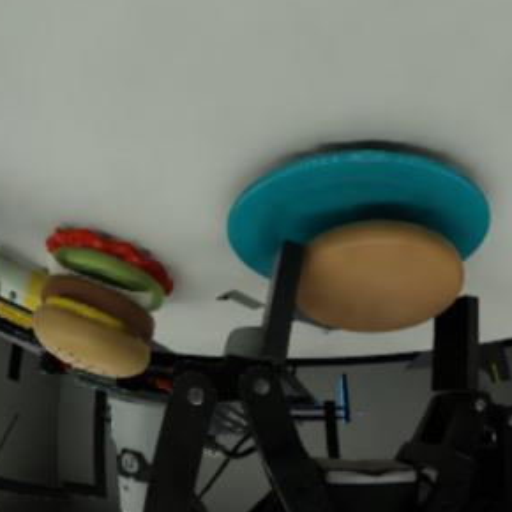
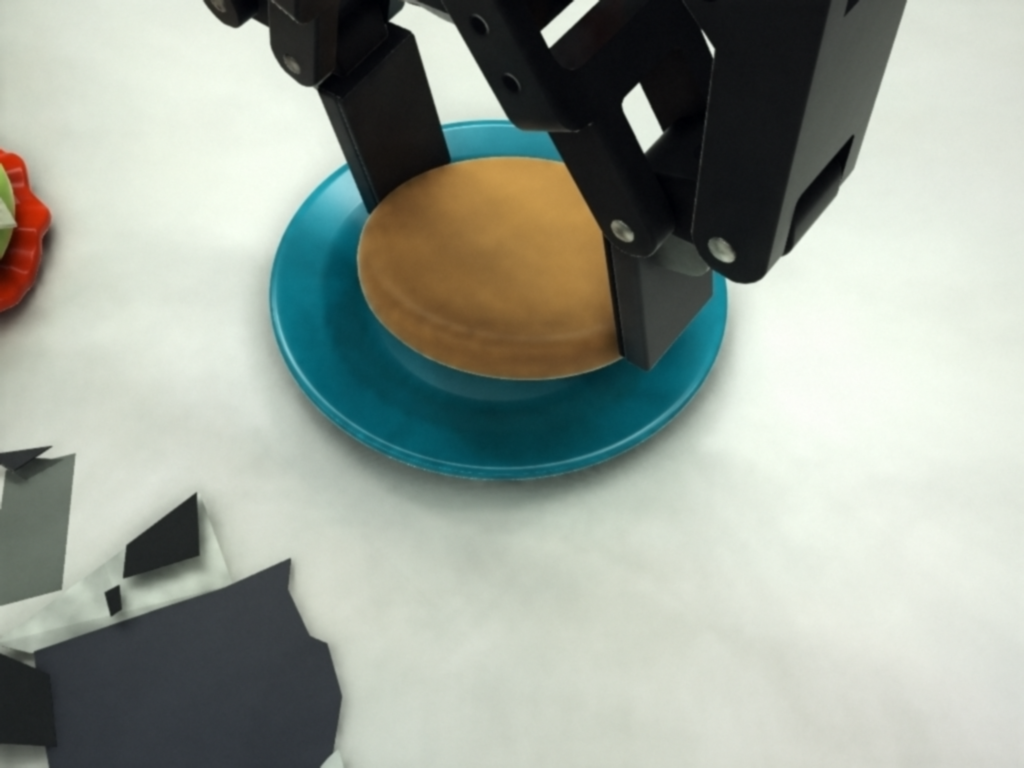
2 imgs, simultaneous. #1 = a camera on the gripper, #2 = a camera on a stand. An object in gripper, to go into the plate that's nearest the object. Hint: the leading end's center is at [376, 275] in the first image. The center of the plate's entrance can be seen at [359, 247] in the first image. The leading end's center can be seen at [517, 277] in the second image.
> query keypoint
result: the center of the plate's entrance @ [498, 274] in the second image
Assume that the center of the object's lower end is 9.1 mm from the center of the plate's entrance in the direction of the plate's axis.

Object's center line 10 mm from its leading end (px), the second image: [520, 239]
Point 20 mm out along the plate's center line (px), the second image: [500, 212]
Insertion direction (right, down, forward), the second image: [-0.03, 0.56, 0.83]
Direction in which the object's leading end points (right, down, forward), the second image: [-0.05, 0.71, 0.70]
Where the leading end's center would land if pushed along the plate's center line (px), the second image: [516, 304]
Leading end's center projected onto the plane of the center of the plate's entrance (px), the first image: [374, 254]
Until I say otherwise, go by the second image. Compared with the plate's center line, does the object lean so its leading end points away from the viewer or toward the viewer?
Toward
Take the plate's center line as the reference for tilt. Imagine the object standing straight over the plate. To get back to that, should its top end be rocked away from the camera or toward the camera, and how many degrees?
Toward the camera, 12 degrees.
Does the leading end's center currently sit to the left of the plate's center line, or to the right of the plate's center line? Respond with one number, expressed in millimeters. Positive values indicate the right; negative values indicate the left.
4
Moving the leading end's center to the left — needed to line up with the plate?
Yes
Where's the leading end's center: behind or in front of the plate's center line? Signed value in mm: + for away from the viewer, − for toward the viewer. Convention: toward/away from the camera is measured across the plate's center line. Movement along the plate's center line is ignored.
-8
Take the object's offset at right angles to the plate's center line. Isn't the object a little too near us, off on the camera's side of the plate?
Yes
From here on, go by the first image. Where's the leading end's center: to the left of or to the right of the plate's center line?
Right
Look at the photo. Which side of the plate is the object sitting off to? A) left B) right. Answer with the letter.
B
